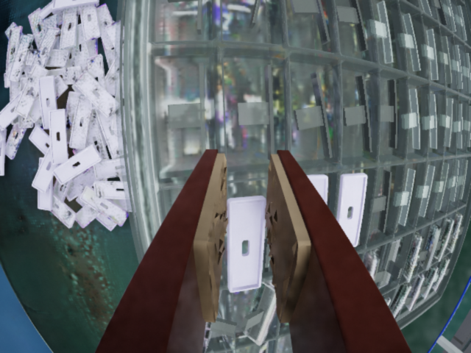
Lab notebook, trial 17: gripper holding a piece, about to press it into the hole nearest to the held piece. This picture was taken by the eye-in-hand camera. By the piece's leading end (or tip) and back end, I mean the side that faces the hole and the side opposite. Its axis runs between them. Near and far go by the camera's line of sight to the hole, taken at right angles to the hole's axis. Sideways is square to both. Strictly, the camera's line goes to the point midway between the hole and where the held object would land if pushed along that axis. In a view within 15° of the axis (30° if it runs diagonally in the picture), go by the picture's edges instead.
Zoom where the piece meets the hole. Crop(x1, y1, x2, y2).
crop(170, 140, 350, 320)
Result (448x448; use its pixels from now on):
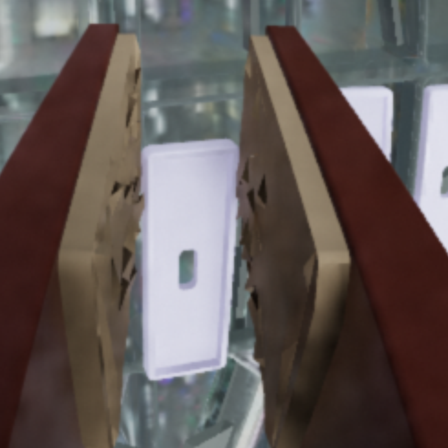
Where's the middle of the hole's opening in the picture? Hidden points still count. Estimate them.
[220, 237]
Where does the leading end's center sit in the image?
[184, 264]
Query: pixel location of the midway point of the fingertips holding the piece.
[190, 118]
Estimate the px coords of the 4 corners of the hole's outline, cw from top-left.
[143, 108], [290, 93], [278, 333], [155, 359]
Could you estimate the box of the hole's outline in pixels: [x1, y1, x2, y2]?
[143, 93, 290, 359]
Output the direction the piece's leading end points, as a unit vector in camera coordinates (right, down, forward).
[-0.25, -0.26, 0.93]
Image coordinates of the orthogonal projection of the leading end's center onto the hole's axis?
[232, 252]
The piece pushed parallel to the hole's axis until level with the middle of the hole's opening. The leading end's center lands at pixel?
[174, 248]
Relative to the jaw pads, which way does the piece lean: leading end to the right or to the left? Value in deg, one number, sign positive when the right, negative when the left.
-15.6
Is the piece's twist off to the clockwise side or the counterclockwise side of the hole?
clockwise
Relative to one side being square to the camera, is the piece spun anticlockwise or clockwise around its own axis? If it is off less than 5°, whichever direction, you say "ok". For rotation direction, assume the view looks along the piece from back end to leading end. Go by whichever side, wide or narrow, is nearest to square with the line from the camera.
Clockwise
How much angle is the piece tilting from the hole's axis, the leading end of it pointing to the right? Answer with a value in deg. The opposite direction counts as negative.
1.4
